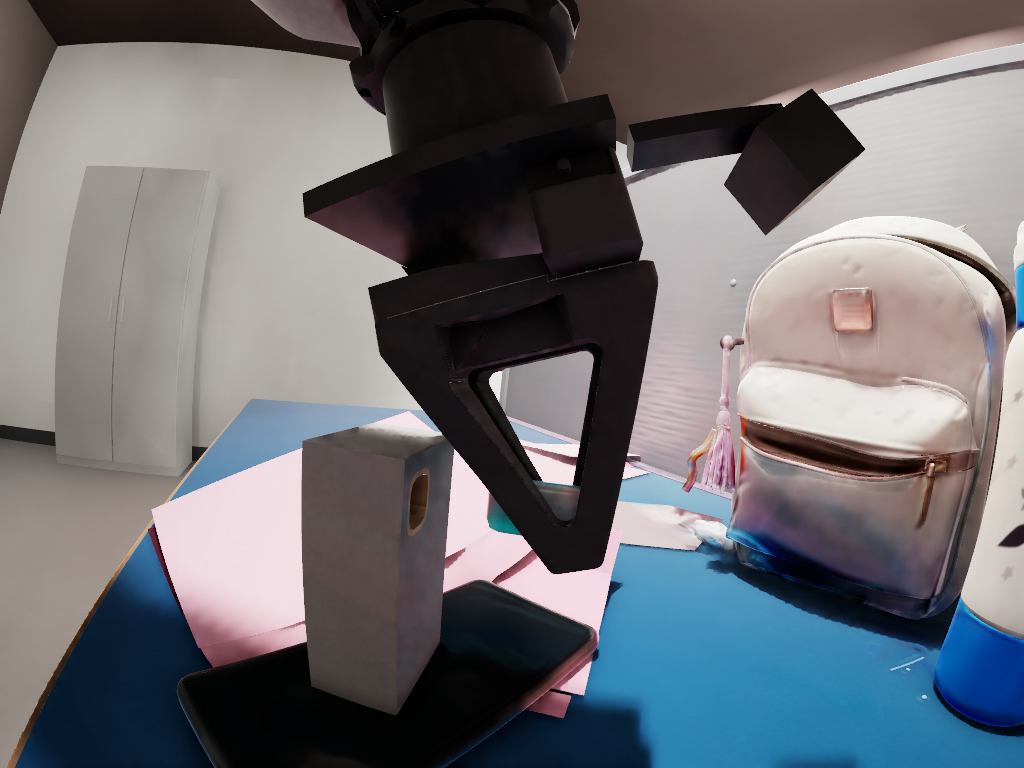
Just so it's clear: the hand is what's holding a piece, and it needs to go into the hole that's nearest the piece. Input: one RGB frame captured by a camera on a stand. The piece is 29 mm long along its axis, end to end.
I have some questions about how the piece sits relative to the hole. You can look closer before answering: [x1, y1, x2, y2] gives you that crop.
[320, 370, 590, 640]
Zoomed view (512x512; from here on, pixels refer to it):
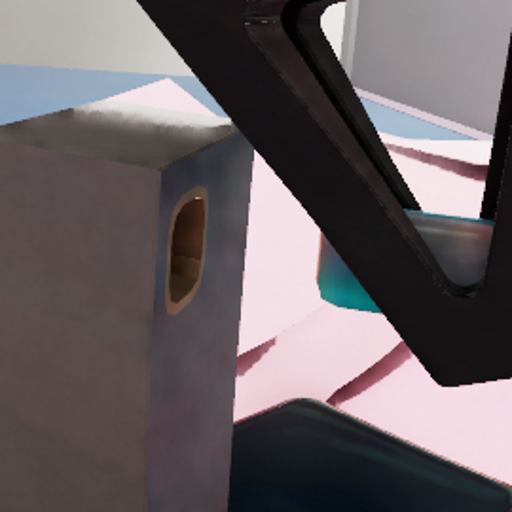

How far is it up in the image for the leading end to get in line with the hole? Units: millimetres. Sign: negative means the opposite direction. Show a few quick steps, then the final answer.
Leading end at [322, 250], hole at [187, 249]
Gap along the axis ≈ 21.7 mm
Pushed straight in, it lands at [188, 227]
Its miss has a component of 21.4 px up in the image
Scale that way ≈ 6.27 px/mm
Offset = 21.4 / 6.27 = 3.4 mm
So: -3.4

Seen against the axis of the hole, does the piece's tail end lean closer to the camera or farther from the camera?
closer

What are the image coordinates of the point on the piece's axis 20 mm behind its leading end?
[452, 269]

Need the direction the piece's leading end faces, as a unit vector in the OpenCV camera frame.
[-0.97, -0.10, 0.20]

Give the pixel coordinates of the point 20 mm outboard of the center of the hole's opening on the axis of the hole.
[310, 270]

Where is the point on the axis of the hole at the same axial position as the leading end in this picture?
[320, 272]

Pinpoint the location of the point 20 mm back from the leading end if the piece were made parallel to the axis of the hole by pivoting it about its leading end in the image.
[453, 269]
